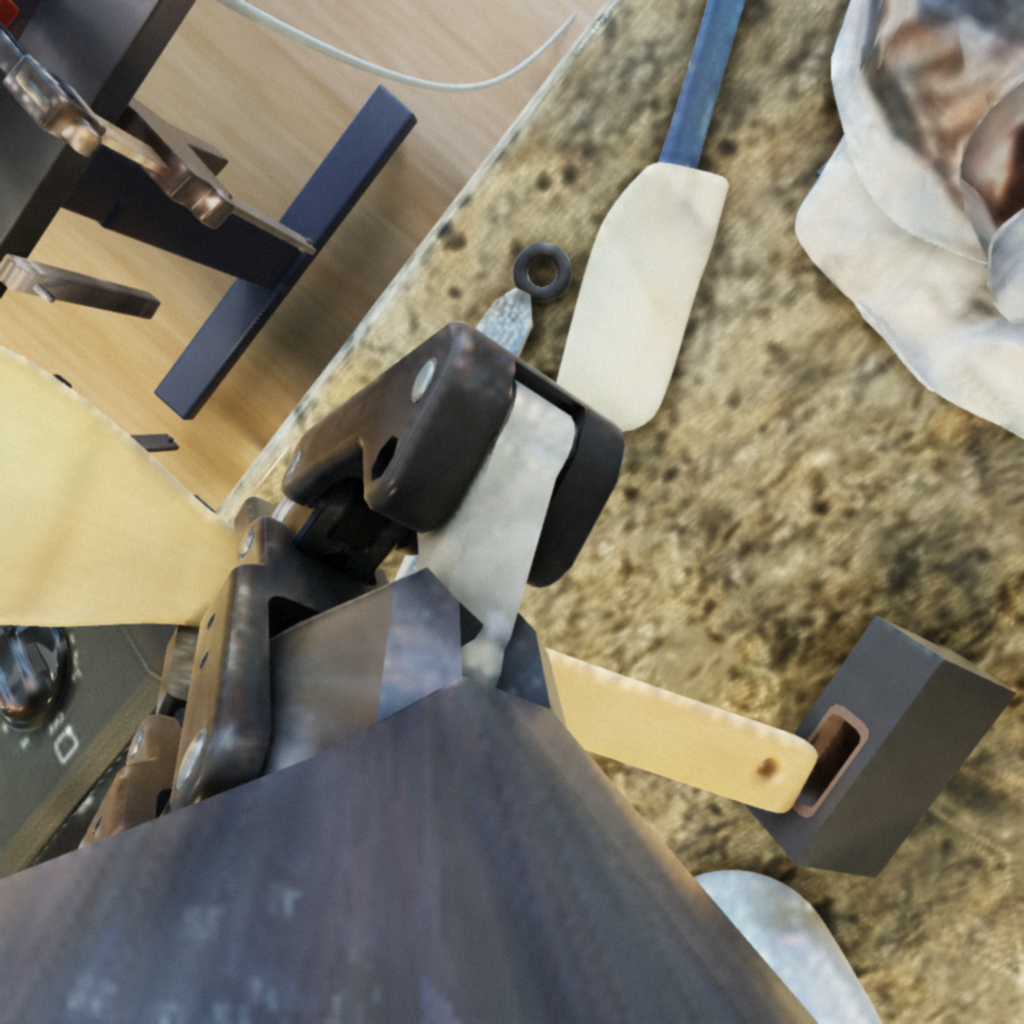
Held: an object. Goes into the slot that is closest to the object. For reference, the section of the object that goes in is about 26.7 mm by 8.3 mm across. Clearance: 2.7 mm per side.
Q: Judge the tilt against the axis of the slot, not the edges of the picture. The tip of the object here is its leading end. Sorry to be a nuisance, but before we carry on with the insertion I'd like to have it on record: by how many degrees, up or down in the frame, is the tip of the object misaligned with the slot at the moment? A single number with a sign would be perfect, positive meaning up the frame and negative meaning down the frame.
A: -3°

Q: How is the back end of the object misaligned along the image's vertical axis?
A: Tilted up

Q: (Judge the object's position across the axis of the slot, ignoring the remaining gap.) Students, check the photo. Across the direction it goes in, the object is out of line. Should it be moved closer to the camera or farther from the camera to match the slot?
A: Closer

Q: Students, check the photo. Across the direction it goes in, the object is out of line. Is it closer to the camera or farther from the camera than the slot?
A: Farther

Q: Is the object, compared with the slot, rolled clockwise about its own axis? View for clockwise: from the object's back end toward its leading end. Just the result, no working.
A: no

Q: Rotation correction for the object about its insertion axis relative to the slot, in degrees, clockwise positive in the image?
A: +7

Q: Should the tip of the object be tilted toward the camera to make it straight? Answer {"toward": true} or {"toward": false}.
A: {"toward": false}

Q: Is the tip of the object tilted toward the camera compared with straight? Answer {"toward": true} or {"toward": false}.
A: {"toward": true}
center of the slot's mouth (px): (821, 760)
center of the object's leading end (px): (798, 778)
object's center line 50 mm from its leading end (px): (689, 741)
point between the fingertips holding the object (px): (247, 584)
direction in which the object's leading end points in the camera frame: [0.85, 0.38, 0.37]
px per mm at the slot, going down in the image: 3.0
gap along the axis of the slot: 2.2 mm
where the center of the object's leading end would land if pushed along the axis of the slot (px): (802, 779)
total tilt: 7°
